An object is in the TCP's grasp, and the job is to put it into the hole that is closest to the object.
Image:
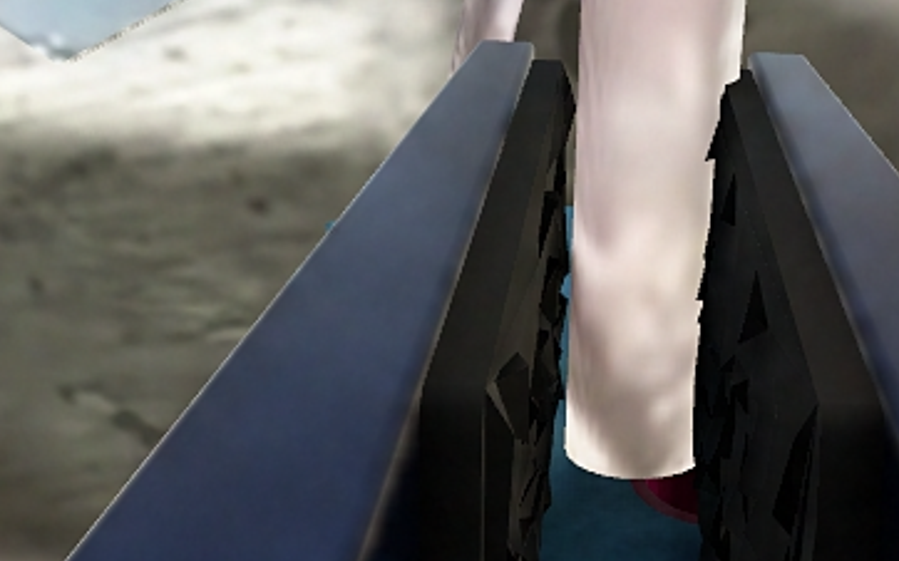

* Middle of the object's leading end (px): (636, 446)
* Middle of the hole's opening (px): (723, 475)
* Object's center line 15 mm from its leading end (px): (648, 249)
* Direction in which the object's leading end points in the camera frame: [-0.04, 0.93, 0.37]
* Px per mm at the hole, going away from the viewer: 7.7
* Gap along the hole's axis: 2.4 mm
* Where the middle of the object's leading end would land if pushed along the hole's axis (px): (635, 474)

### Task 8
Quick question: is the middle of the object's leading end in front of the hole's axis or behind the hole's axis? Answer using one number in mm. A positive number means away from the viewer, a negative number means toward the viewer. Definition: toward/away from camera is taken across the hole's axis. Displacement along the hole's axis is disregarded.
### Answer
-0.9

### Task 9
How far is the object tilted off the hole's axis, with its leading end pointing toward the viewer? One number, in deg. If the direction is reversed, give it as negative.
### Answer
4
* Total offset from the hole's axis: 6.4 mm
